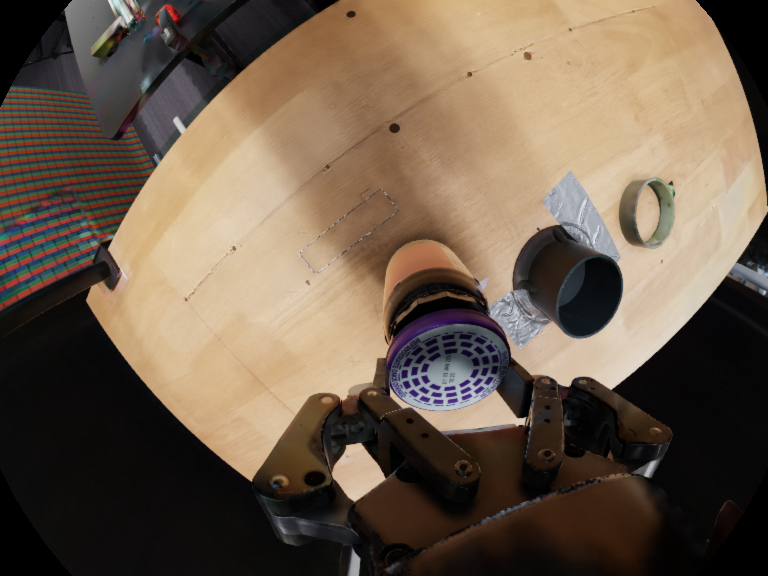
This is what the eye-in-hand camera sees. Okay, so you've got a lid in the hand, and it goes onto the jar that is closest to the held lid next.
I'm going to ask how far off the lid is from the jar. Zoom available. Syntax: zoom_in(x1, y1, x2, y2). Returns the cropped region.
zoom_in(340, 280, 540, 480)
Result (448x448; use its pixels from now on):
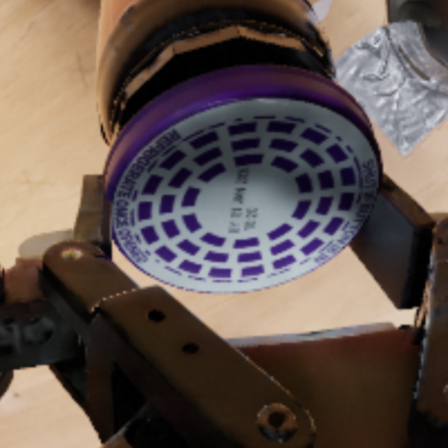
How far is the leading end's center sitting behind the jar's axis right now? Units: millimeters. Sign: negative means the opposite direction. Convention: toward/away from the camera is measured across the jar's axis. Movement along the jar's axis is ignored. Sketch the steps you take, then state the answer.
Leading end at (242, 181), jar at (234, 151)
Gap along the axis ≈ 6.7 mm
Pushed straight on, it lands at (237, 166)
Its miss has a component of 14.6 px away from the viewer
Scale that way ≈ 3.34 px/mm
Offset = 14.6 / 3.34 = 4.4 mm
Answer: +4.4
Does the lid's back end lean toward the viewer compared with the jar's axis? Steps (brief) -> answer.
If it were straight, the lid would be seen about 36° from end-on
It's seen about 44° from end-on
Its back end leans 44 - 36 = 8° away from the viewer, so its leading end points toward the viewer
Answer: No
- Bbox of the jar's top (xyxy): [112, 38, 350, 245]
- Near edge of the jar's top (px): (202, 43)
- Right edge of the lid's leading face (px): (374, 141)
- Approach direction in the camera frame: [0.03, -0.34, 0.94]
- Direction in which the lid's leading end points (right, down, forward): [0.01, -0.47, 0.88]
